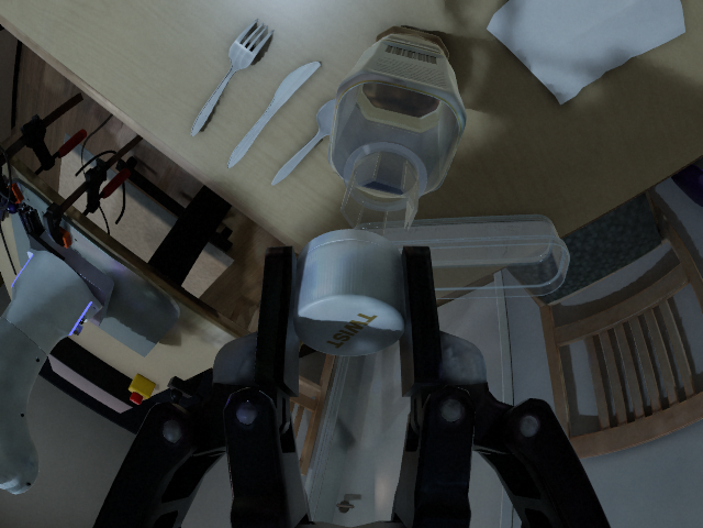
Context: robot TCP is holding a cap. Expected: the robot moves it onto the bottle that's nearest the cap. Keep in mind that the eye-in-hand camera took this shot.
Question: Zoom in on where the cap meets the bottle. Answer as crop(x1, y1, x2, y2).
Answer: crop(220, 90, 510, 380)
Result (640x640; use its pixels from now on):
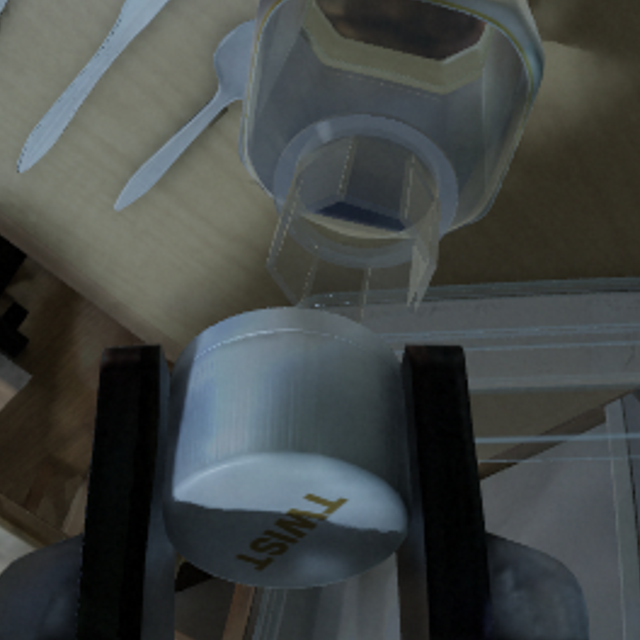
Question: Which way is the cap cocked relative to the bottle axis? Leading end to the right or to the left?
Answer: Left
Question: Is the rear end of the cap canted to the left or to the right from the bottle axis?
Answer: Right
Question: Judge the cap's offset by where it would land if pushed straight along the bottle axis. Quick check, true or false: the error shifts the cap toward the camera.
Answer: False
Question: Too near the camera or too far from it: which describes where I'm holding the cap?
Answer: Too far from it.
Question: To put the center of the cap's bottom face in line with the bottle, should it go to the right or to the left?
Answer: Right
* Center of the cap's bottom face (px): [286, 395]
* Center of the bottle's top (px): [349, 266]
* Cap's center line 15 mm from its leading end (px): [284, 487]
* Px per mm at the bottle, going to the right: 6.5
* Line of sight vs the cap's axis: 48 deg
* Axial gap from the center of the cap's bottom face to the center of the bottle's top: 25 mm
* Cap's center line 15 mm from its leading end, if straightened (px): [263, 485]
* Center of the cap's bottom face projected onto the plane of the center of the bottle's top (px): [315, 279]
